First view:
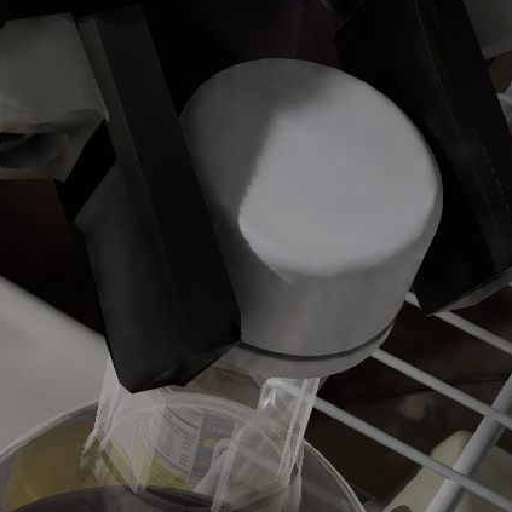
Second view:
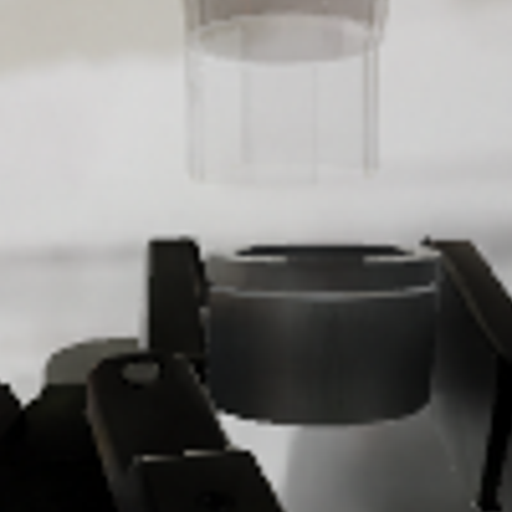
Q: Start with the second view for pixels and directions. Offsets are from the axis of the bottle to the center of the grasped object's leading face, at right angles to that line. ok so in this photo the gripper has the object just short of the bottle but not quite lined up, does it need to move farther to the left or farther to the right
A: farther to the left
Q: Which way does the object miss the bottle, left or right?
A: right
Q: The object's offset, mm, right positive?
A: 5 mm
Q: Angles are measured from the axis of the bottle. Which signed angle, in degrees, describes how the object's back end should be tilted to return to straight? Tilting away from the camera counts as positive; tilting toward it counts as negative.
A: -8°
